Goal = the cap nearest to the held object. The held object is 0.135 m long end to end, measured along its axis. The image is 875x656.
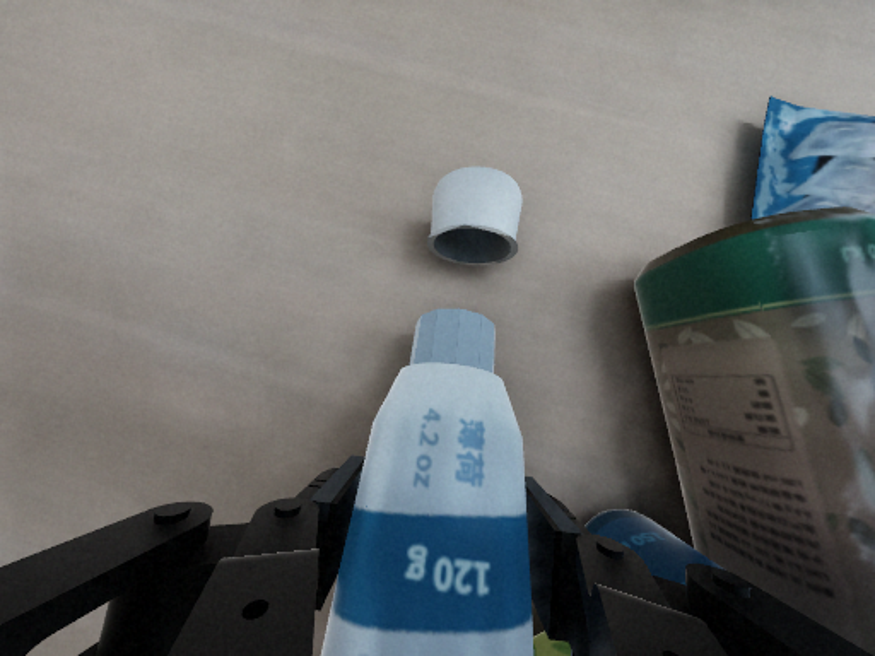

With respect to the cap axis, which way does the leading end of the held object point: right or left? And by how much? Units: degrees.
1° left
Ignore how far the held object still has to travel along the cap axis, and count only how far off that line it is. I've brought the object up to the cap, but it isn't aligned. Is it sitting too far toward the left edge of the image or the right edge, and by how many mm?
The left edge, 3 mm
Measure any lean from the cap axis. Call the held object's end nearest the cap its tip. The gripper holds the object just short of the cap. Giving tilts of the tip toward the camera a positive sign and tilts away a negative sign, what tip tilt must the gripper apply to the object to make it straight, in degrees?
+19°
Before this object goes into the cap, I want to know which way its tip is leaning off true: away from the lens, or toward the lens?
Away from the lens
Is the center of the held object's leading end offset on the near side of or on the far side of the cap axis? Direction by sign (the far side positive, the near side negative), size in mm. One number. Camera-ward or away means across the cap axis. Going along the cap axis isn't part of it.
-2
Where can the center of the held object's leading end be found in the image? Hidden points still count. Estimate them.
[455, 328]
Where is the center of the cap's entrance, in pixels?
[471, 248]
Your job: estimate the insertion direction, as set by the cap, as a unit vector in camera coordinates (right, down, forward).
[0.12, -0.98, 0.15]
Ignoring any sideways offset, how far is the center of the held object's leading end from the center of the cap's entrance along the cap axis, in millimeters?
37 mm
